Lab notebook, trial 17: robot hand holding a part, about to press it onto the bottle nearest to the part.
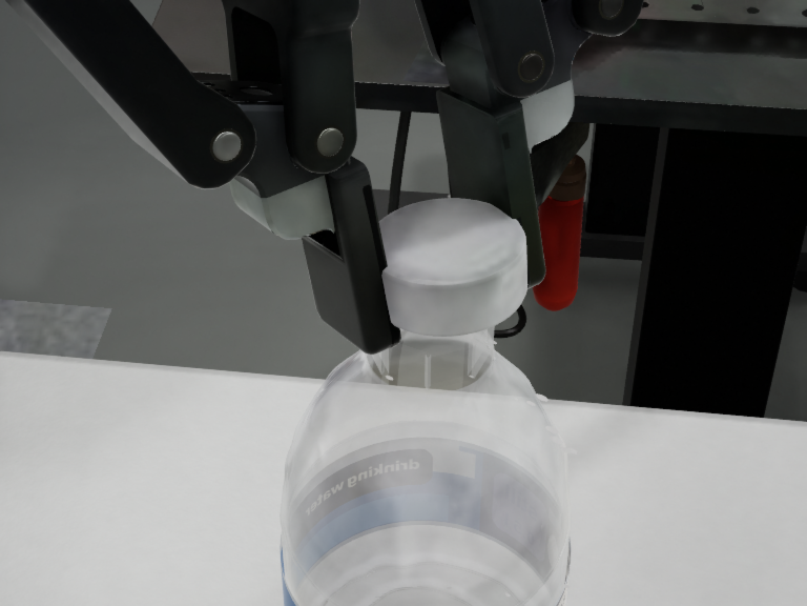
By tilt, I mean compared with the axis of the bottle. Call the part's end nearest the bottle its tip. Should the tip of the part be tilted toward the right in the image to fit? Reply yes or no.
no
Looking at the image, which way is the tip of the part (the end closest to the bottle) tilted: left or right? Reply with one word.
right
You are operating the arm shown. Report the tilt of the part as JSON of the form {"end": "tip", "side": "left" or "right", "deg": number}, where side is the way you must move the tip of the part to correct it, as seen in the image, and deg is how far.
{"end": "tip", "side": "left", "deg": 4}
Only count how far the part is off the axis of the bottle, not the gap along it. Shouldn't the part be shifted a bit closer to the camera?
Yes
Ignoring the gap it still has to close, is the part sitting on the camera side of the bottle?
No
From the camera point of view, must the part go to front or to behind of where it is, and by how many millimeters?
To front, 3 mm
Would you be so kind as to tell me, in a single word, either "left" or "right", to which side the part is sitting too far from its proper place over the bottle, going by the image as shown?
right
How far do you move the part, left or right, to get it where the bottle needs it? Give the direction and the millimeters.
4 mm left
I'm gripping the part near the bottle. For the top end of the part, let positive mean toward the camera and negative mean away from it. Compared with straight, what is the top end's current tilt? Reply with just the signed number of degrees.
-6
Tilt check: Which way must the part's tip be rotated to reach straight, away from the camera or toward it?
The tip must be rotated 6° away from the camera.
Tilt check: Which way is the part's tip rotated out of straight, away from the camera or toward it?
The tip is rotated 6° toward the camera.
